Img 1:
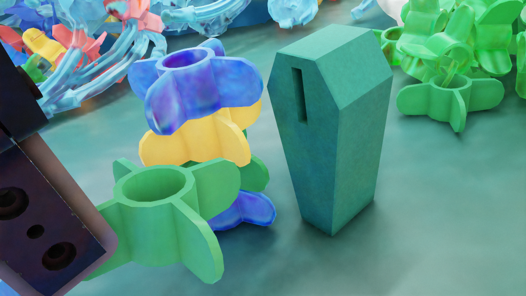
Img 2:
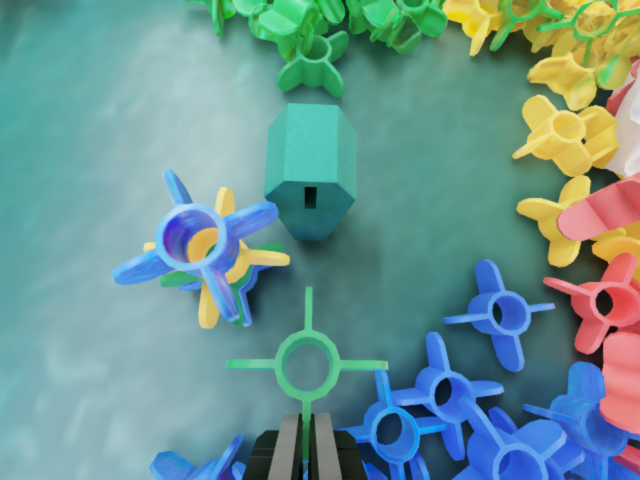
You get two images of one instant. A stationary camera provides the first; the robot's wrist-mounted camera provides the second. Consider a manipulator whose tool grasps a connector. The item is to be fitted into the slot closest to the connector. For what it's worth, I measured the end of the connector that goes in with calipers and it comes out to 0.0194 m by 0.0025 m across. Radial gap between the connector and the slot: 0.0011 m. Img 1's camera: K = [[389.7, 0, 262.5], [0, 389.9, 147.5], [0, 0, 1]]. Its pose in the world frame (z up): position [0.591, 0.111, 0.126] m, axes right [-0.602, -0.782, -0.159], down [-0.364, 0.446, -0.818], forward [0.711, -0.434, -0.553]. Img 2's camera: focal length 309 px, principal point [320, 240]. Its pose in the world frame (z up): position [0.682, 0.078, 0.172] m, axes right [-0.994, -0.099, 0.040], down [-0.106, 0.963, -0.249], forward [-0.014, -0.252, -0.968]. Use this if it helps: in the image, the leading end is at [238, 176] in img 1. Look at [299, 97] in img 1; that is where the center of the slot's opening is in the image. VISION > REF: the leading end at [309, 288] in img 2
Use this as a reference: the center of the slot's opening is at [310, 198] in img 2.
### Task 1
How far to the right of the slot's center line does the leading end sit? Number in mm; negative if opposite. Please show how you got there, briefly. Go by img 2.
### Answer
Leading end at [309, 288], slot at [310, 198]
Gap along the axis ≈ 32.0 mm
Pushed straight in, it lands at [311, 211]
Its miss has a component of 1.7 px to the right
Scale that way ≈ 2.51 px/mm
Offset = 1.7 / 2.51 = 0.7 mm
=> 0.7
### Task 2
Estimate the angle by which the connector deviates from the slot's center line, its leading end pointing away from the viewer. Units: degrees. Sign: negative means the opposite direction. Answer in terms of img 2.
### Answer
10
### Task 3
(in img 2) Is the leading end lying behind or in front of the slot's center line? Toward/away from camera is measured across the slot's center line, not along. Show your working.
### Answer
Img 2: leading end at [309, 288], slot at [310, 198]
Img 1: leading end at [238, 176], slot at [299, 97]
Let g be the gap along the axis, d the offset away from img 2's camera, and s the offset to the right in img 2
s ≈ 0.7 mm
In img 2 it looks 35.0 mm out along the axis: 0.93 g + 0.38 d = 35.0
In img 1 it looks 11.9 mm across the axis (down is positive): 0.82 d + 0.58 s = 11.9
Solving: g = 31.9 mm, d = 14.0 mm
=> behind
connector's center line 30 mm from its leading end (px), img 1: [154, 215]
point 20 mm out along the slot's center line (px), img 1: [257, 122]
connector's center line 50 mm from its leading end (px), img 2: [306, 437]
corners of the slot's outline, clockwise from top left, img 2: [303, 186], [317, 187], [315, 208], [304, 208]
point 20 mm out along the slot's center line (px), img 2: [308, 250]
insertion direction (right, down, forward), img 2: [0.02, -0.97, 0.25]
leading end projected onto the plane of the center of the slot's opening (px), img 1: [305, 131]
